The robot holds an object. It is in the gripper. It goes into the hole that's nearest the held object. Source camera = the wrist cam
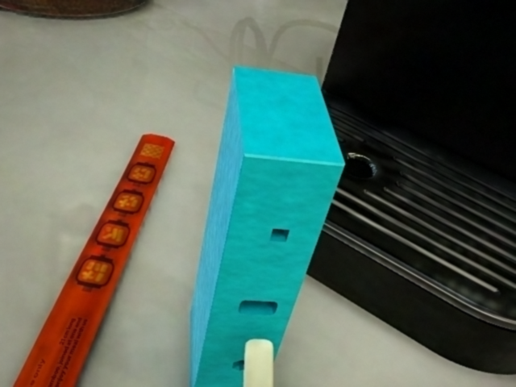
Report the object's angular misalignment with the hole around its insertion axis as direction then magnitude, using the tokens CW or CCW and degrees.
CCW 10

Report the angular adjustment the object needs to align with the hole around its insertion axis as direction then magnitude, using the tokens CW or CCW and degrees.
CW 10

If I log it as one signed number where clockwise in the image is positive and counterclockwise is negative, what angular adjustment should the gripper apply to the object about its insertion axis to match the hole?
10°

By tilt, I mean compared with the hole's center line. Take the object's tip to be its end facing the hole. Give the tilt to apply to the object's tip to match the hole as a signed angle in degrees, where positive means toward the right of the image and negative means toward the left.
-6°

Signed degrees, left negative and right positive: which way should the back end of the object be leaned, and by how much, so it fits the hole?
+6°

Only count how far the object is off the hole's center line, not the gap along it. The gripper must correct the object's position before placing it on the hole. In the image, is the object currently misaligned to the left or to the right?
To the left

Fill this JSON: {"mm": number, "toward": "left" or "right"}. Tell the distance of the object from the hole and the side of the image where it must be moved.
{"mm": 1, "toward": "right"}
